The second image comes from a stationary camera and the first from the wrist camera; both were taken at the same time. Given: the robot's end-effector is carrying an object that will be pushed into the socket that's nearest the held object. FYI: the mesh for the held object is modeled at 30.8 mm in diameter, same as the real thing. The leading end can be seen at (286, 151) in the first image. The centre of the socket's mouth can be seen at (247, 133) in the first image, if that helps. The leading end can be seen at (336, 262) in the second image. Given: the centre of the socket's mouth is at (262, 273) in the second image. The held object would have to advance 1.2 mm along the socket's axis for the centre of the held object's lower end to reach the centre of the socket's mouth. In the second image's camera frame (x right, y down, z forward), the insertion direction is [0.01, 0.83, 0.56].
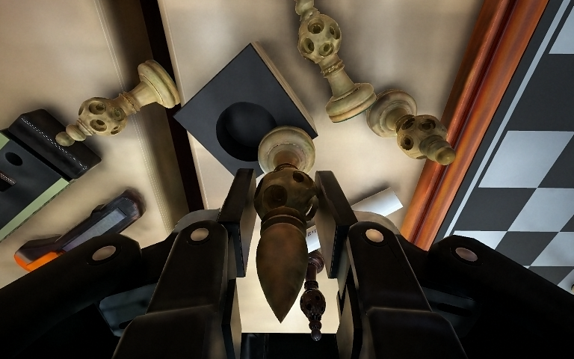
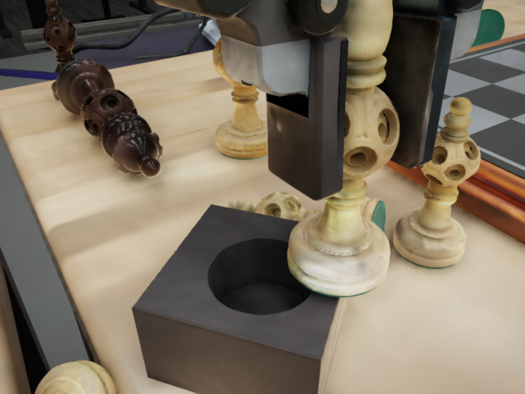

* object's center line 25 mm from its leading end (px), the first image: (286, 174)
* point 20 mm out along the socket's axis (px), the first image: (241, 149)
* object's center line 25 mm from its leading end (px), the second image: (343, 194)
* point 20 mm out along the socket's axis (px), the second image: (261, 220)
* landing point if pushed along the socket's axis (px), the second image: (335, 265)
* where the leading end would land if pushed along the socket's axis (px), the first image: (286, 150)
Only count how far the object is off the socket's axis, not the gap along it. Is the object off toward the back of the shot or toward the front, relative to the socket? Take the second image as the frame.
Toward the back
